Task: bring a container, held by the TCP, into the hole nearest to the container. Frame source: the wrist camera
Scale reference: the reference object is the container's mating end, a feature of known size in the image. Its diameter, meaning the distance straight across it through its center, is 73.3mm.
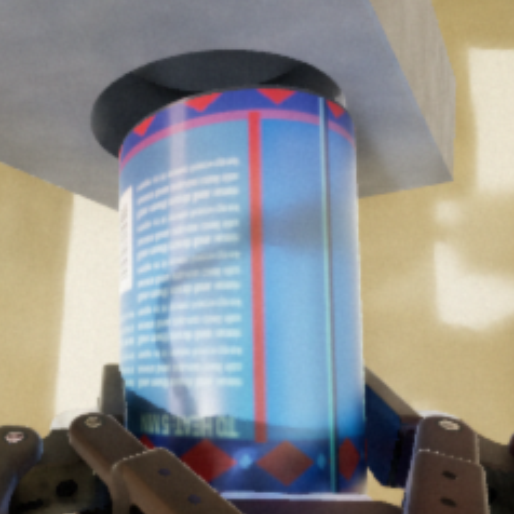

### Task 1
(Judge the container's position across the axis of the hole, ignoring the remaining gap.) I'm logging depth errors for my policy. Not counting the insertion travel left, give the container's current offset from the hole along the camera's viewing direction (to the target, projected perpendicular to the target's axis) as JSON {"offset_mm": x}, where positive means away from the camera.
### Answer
{"offset_mm": 9.7}
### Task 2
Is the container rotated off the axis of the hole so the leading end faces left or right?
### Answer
Left
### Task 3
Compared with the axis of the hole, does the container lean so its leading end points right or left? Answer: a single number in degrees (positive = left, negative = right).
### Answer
+3
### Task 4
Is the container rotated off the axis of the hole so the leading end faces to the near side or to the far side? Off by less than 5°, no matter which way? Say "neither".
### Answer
neither
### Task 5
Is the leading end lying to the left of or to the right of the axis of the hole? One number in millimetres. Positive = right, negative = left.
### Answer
+6.3
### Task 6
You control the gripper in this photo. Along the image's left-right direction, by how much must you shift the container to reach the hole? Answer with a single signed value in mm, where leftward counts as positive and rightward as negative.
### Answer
+6.3 mm
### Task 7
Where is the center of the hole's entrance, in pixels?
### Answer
(211, 129)
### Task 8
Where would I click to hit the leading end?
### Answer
(230, 151)
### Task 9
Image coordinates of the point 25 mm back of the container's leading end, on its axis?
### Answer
(232, 225)
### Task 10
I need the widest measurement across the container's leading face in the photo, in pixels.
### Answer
236
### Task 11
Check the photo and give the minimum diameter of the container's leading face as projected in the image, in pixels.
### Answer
109
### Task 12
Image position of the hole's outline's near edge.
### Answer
(212, 50)
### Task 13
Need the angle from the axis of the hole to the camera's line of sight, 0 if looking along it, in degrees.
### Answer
63
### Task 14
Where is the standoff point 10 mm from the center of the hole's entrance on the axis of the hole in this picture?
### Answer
(210, 161)
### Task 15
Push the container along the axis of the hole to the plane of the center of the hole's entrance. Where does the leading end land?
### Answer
(231, 143)
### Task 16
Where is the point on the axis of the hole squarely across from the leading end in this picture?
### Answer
(211, 138)
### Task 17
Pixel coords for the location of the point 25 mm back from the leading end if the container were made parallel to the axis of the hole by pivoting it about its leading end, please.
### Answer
(227, 226)
